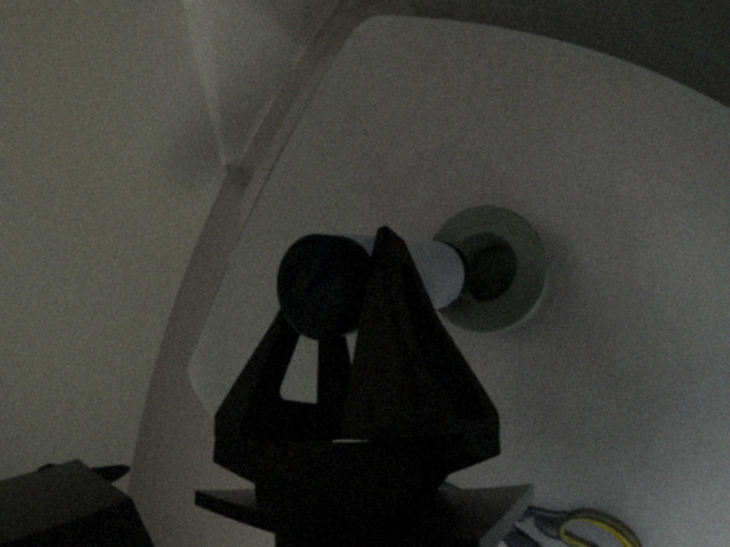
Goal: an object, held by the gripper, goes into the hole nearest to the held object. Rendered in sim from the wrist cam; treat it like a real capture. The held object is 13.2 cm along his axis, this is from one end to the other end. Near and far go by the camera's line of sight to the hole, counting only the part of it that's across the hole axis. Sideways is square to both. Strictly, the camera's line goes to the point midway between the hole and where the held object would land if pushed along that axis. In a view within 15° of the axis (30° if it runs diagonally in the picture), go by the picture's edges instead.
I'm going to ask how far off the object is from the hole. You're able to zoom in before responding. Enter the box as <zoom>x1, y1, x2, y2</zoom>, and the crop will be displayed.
<zoom>210, 30, 550, 370</zoom>
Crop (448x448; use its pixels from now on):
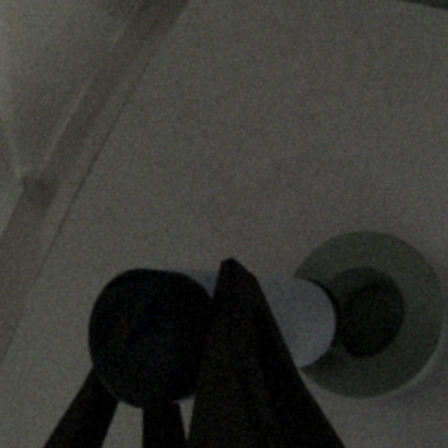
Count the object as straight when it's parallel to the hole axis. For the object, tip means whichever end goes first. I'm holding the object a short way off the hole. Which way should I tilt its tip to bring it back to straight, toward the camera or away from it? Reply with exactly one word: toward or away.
toward
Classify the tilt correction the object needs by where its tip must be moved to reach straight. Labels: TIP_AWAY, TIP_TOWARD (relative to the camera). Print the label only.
TIP_TOWARD
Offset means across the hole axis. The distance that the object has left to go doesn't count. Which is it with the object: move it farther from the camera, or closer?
Move it closer to the camera, 23.9 mm.
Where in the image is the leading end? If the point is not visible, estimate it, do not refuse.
[300, 322]
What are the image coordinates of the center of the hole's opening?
[359, 312]
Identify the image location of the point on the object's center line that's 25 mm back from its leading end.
[281, 324]
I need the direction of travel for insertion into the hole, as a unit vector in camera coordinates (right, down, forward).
[0.55, 0.14, 0.83]
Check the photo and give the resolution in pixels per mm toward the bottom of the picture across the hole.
2.1
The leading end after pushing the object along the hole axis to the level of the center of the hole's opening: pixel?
[304, 323]
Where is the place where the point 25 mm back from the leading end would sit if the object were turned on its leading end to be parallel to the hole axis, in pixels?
[280, 314]
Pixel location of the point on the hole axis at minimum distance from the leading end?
[356, 310]
